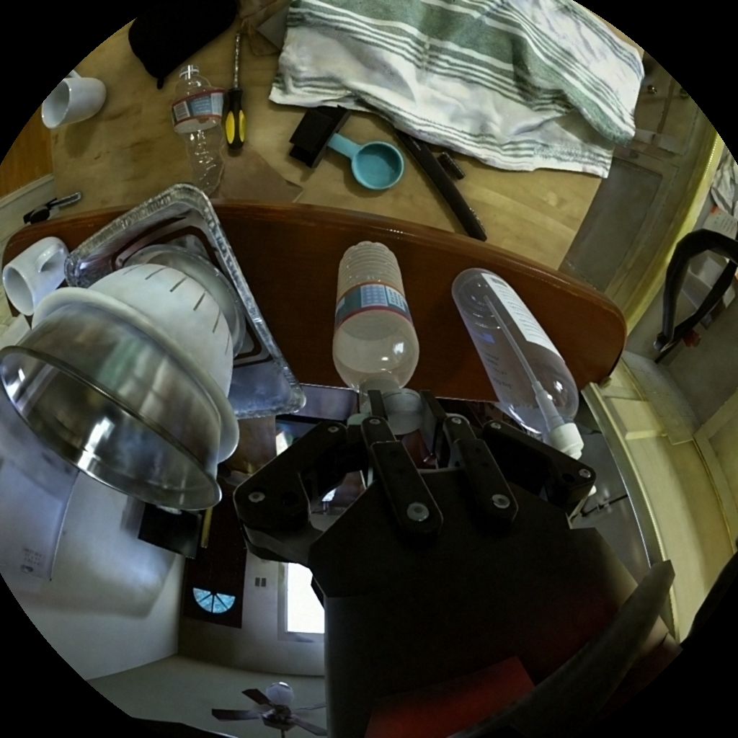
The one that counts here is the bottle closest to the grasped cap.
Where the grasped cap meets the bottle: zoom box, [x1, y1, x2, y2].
[330, 340, 450, 460]
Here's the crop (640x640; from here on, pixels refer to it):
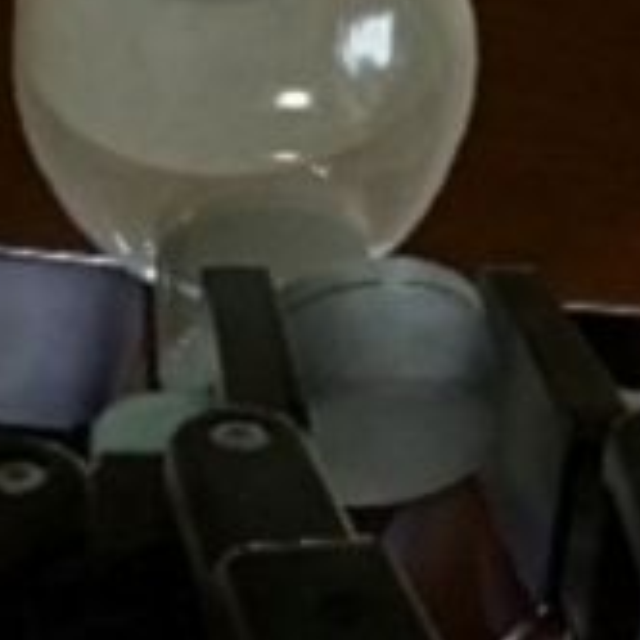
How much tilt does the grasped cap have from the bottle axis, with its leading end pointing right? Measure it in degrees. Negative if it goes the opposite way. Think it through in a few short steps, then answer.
Leading end at (366, 331)
10 mm back along its center line: (377, 405)
If it were straight, that would be at (375, 406)
The difference has a component of 1.7 px right
At about 9.37 px/mm, that's 1.7 / 9.37 = 0.2 mm
Its back end leans asin(0.2 / 10) = 1° that way, so its leading end points left
So: -1
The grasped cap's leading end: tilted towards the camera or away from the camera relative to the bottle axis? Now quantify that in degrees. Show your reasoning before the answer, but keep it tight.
If it were straight, the grasped cap would be seen about 53° from end-on
It's seen about 53° from end-on
Its back end leans 53 - 53 = 0°
So: 0°
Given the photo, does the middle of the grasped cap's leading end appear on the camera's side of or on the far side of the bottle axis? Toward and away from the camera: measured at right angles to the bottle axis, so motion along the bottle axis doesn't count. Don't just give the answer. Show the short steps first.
Leading end at (366, 331), bottle at (271, 368)
Gap along the axis ≈ 1.8 mm
Pushed straight on, it lands at (364, 318)
Its miss has a component of 39.0 px towards the camera
Scale that way ≈ 5.22 px/mm
Offset = 39.0 / 5.22 = 7.5 mm
So: camera's side
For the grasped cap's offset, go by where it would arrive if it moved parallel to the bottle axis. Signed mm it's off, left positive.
-11.1 mm
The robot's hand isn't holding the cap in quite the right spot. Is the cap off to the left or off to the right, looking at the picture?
It's off to the right.
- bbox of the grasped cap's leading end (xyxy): [246, 254, 484, 400]
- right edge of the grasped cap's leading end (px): (484, 316)
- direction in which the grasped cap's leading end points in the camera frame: [-0.06, -0.71, 0.70]
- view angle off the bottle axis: 54°
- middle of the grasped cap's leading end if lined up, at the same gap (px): (272, 380)
